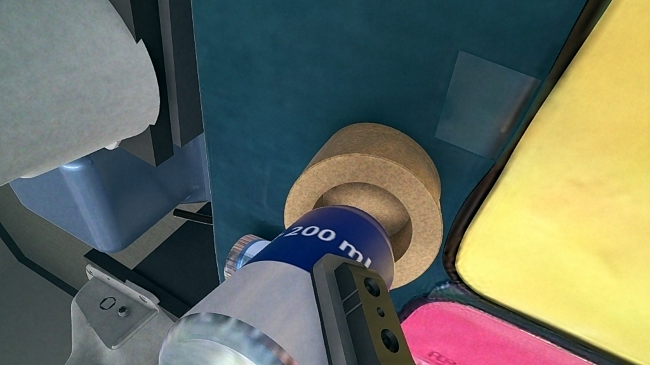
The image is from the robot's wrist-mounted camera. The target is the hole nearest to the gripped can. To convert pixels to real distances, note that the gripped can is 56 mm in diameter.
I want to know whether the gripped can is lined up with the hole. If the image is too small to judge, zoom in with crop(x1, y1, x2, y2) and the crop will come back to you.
crop(200, 95, 470, 365)
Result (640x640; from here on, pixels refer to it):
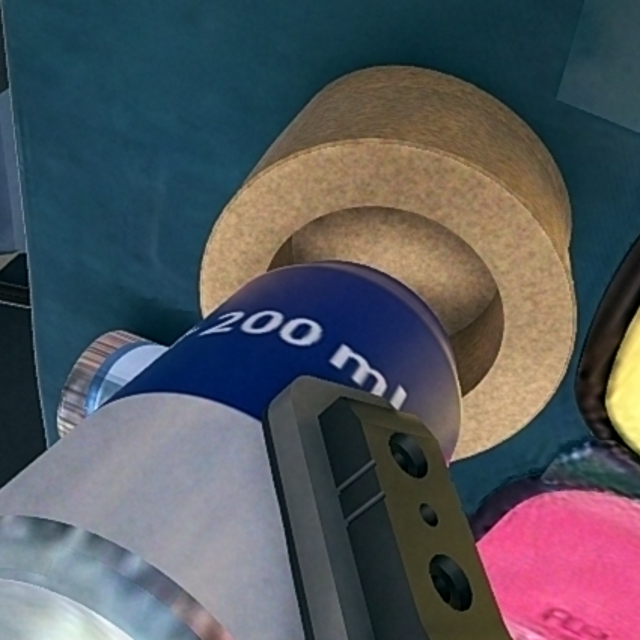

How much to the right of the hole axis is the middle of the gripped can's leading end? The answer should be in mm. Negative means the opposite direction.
-4.1

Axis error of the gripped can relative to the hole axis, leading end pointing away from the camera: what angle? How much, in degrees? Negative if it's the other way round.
4

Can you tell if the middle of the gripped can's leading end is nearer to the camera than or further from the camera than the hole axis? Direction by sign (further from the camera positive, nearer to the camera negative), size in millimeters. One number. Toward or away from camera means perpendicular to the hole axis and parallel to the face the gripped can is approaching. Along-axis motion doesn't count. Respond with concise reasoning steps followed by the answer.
Leading end at (346, 364), hole at (378, 317)
Gap along the axis ≈ 14.4 mm
Pushed straight in, it lands at (356, 330)
Its miss has a component of 18.2 px further from the camera
Scale that way ≈ 3.61 px/mm
Offset = 18.2 / 3.61 = 5.0 mm
Final answer: 5.0
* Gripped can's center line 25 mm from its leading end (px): (304, 422)
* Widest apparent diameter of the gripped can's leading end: 225 px
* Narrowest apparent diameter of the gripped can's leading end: 186 px
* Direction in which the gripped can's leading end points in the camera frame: [0.38, -0.28, 0.88]
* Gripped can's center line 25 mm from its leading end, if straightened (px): (325, 437)
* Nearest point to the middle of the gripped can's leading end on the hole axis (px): (369, 351)
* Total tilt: 11°
